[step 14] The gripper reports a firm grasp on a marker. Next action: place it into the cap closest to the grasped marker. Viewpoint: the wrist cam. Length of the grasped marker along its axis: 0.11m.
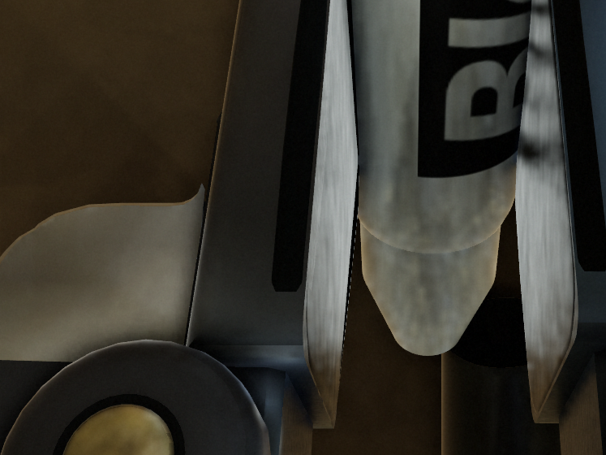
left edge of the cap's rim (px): (443, 337)
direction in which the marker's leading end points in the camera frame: [-0.01, 0.78, 0.63]
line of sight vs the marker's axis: 42 degrees
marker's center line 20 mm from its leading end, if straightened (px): (408, 170)
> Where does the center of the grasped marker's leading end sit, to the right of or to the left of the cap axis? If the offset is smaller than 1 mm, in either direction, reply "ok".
left
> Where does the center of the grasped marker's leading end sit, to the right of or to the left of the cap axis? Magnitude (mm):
left, 9.0 mm
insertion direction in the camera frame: [0.10, 0.90, 0.42]
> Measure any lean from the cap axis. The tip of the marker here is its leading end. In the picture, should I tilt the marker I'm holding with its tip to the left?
No
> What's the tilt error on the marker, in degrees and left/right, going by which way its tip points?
6° left
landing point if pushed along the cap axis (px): (430, 360)
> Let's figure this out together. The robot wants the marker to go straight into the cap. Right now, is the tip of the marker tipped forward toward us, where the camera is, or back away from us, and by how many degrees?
Back away from us, 14 degrees.
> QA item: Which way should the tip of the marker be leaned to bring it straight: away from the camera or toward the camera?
The tip should be leaned 14° toward the camera.
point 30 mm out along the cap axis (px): (488, 98)
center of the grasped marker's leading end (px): (427, 328)
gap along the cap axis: 4.5 mm
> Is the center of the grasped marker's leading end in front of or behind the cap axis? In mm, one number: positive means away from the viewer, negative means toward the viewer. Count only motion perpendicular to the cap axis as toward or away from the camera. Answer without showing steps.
-4.4
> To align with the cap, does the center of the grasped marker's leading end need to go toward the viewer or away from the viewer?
away
